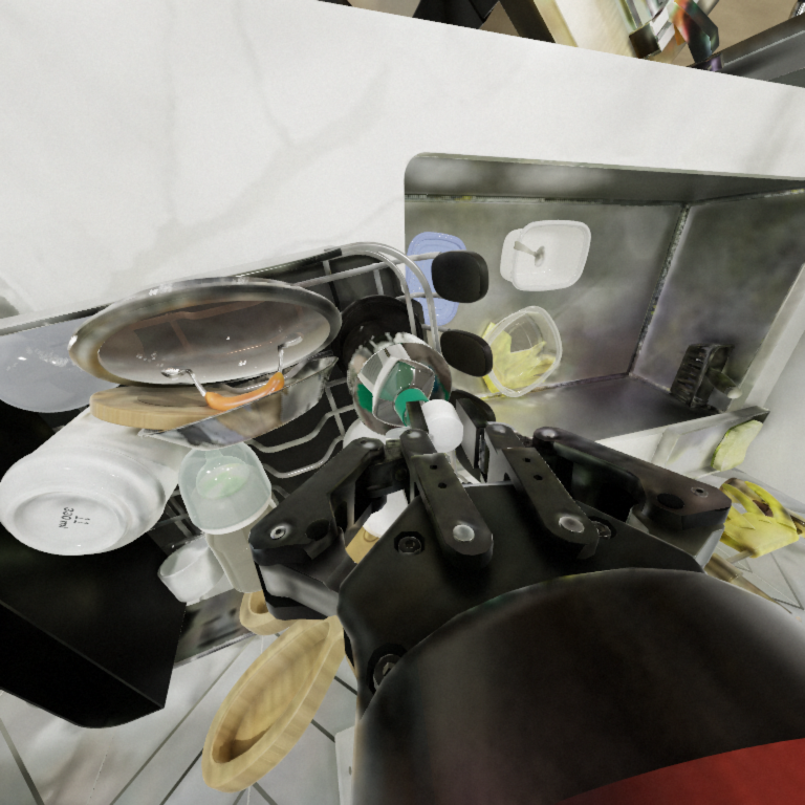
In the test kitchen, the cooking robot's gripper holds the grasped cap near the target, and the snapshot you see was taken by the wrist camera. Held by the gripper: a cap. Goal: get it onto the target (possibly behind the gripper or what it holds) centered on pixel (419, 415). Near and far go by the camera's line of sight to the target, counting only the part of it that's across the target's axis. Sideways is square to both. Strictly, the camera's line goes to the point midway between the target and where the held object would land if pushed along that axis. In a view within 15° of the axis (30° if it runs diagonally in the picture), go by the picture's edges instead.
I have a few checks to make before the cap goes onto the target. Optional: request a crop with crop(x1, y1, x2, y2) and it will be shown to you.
crop(370, 350, 480, 460)
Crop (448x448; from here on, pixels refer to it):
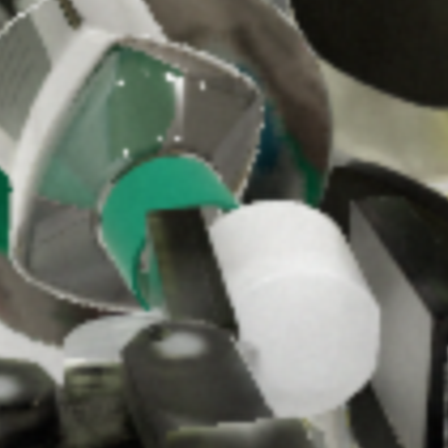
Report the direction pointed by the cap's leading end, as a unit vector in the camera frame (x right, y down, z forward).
[-0.10, -0.47, 0.88]
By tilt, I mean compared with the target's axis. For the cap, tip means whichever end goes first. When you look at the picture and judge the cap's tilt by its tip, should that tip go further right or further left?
The tip should go further left.
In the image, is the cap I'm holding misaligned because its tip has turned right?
Yes
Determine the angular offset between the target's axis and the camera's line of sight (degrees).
35°
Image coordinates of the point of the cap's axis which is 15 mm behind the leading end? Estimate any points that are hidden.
(291, 335)
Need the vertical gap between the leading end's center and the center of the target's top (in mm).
6.5 mm
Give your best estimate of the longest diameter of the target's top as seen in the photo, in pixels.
142 px
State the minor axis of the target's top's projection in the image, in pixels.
117 px
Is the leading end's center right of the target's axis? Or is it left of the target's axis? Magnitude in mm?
Right, 6.8 mm
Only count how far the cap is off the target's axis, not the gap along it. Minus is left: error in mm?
6.8 mm
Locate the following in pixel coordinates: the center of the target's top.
(199, 265)
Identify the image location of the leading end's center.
(267, 275)
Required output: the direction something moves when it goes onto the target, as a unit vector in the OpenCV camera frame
[-0.29, -0.43, 0.85]
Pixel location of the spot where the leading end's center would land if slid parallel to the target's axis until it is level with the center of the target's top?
(250, 253)
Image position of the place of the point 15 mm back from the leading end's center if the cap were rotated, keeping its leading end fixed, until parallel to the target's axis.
(312, 331)
